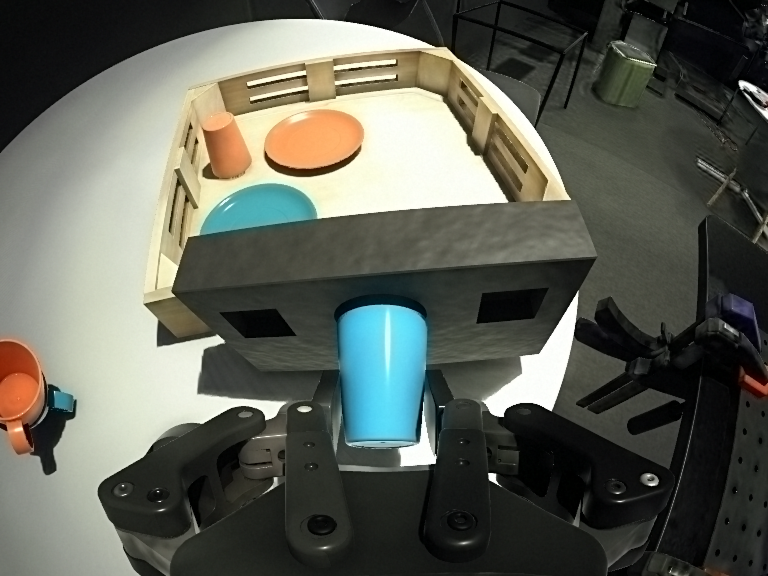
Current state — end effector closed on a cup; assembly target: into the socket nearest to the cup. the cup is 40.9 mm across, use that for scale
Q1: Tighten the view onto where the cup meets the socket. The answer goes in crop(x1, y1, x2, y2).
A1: crop(270, 250, 520, 500)
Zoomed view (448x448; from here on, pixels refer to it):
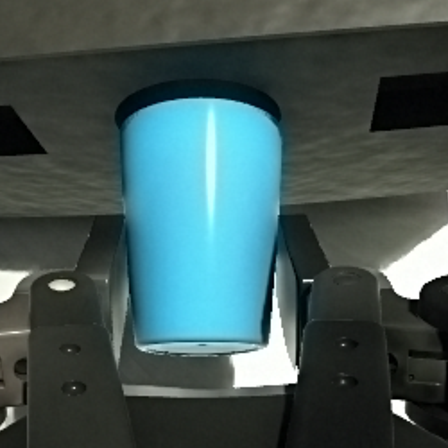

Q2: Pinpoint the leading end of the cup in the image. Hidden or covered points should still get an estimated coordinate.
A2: (200, 134)

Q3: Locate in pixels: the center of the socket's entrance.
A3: (197, 120)

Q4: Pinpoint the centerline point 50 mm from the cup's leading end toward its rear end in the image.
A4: (202, 333)

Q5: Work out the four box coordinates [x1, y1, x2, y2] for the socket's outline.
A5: [114, 78, 281, 154]

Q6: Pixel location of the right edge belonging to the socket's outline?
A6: (280, 119)

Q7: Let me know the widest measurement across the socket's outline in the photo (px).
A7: 166 px

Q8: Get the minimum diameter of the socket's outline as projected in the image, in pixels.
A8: 76 px

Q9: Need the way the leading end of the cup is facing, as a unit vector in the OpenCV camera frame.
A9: [-0.01, -0.86, 0.51]

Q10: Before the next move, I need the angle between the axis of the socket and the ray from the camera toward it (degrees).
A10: 63.2°

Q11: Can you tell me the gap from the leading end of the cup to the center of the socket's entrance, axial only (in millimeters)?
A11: 2.9 mm

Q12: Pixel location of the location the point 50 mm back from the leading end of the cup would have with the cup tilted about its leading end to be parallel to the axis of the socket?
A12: (204, 333)

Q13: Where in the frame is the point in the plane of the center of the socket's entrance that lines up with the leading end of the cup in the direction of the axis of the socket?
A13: (200, 124)

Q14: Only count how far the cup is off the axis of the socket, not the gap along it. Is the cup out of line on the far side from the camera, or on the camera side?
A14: On the far side from the camera, 2.3 mm.

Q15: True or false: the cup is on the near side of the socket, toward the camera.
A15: False

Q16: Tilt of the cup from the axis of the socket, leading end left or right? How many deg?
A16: Right, 0.5°

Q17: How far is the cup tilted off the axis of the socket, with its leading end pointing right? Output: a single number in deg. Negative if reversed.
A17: 0.5

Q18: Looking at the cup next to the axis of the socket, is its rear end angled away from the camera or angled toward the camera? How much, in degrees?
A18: Away, 0.9°
